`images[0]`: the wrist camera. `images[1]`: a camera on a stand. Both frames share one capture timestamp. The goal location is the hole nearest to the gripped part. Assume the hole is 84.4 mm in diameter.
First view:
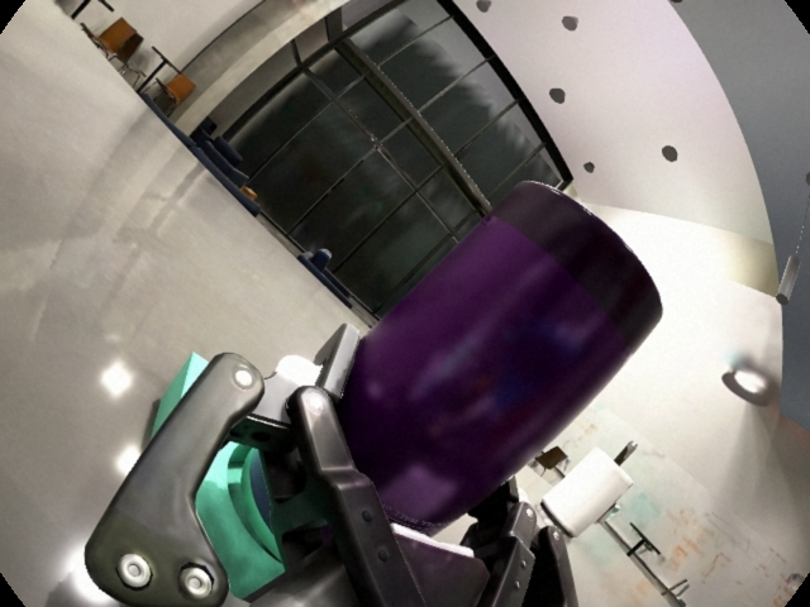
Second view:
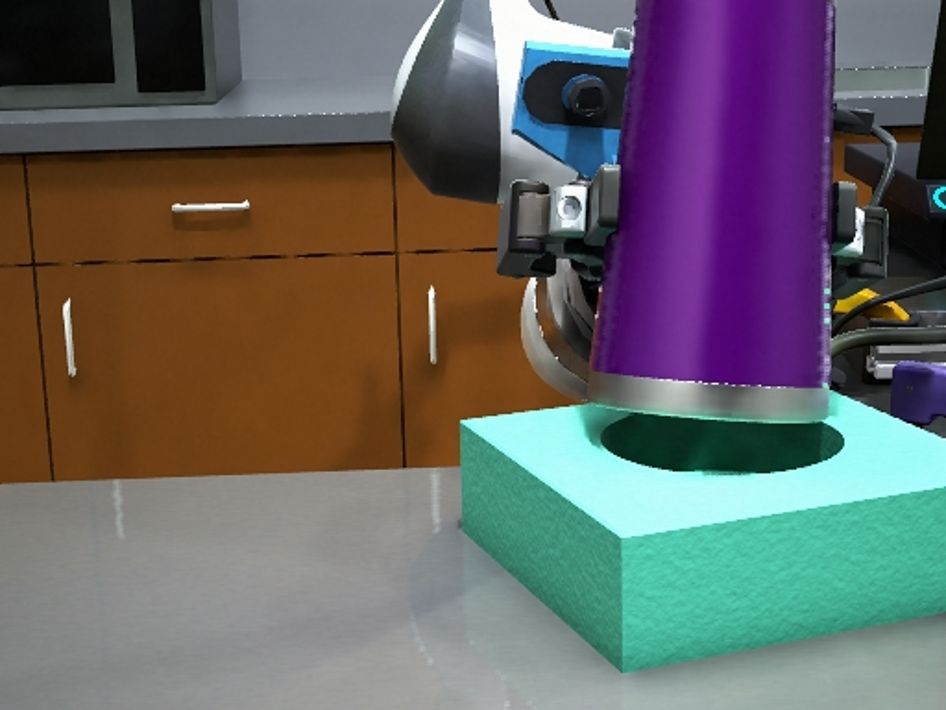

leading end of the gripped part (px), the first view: (320, 502)
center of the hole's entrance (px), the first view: (301, 503)
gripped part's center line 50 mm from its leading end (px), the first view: (386, 451)
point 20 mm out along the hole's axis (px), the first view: (327, 482)
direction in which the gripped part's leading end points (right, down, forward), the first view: [-0.66, 0.72, 0.23]
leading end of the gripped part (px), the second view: (706, 411)
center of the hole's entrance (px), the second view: (721, 437)
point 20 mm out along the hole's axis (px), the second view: (721, 382)
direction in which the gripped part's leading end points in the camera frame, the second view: [-0.06, 1.00, 0.05]
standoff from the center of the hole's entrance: 9.0 mm
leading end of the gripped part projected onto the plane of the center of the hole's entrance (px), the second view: (705, 436)
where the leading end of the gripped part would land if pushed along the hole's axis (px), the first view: (309, 511)

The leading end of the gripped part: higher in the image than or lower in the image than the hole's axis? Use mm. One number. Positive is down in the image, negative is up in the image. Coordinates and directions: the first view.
5.6

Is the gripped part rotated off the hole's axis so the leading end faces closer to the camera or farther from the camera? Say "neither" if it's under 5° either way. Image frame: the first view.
farther

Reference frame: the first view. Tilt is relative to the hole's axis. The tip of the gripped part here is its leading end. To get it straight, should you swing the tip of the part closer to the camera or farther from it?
closer

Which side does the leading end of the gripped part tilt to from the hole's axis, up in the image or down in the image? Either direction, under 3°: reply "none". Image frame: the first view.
none

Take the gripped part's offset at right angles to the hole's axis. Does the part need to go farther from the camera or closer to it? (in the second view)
Closer to the camera, by 1.7 mm.
